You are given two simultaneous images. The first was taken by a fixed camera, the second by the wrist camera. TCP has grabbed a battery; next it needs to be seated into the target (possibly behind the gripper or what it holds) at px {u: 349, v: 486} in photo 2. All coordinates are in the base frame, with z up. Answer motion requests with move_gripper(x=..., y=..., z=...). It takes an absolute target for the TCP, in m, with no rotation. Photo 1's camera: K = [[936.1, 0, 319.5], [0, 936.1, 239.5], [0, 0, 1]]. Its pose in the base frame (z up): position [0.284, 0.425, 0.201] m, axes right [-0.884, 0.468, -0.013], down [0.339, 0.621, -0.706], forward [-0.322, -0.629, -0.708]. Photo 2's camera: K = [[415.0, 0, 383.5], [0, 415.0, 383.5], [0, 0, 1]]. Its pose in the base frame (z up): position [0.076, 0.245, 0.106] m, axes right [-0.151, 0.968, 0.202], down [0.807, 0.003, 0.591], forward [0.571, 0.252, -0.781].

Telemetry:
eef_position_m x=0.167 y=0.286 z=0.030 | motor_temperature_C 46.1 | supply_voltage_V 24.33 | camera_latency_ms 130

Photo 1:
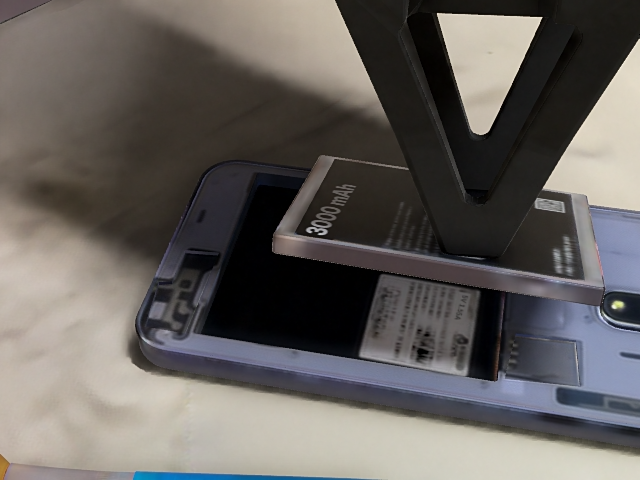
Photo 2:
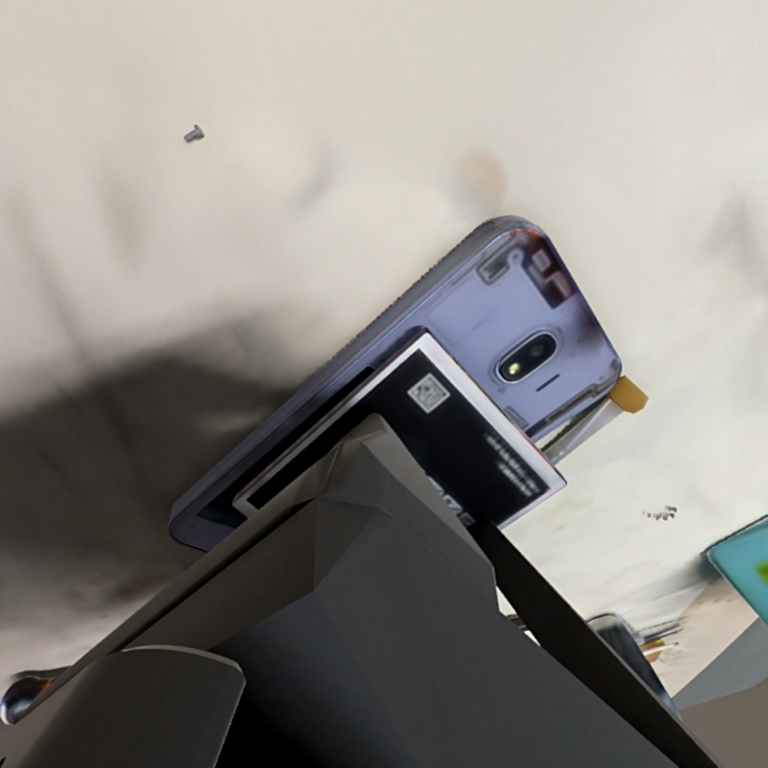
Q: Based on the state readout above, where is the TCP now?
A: x=0.167 y=0.286 z=0.030
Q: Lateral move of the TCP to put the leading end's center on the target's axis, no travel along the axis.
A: move_gripper(x=0.184, y=0.275, z=0.030)
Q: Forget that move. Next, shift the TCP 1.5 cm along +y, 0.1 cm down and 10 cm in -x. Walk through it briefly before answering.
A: Now at x=0.167 y=0.286 z=0.030
Move by x=-0.100 y=0.015 z=-0.001
x: 0.167 - 0.100 = 0.067
y: 0.286 + 0.015 = 0.301
z: 0.030 - 0.001 = 0.029
=> move_gripper(x=0.067, y=0.301, z=0.029)
